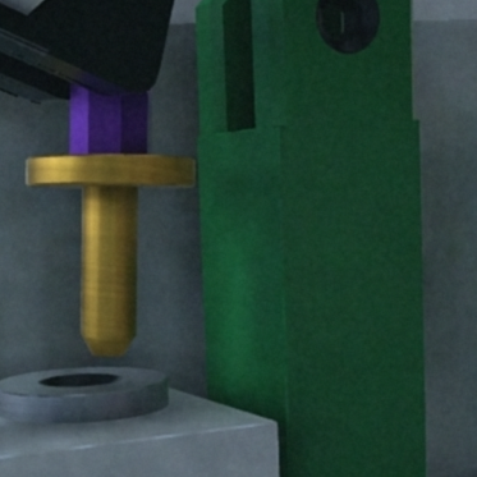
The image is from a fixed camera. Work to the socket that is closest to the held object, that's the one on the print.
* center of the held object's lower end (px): [108, 354]
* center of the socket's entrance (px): [80, 380]
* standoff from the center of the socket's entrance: 4.3 mm
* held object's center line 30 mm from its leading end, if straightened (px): [97, 144]
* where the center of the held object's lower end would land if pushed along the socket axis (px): [109, 383]
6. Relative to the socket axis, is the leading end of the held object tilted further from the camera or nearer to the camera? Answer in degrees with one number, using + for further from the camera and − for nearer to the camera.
-2
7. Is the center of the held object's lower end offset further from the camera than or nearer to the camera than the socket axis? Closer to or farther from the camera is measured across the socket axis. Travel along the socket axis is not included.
nearer
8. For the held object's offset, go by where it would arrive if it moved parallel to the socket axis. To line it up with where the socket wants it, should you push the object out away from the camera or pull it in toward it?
Push out
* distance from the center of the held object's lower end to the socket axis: 6.6 mm
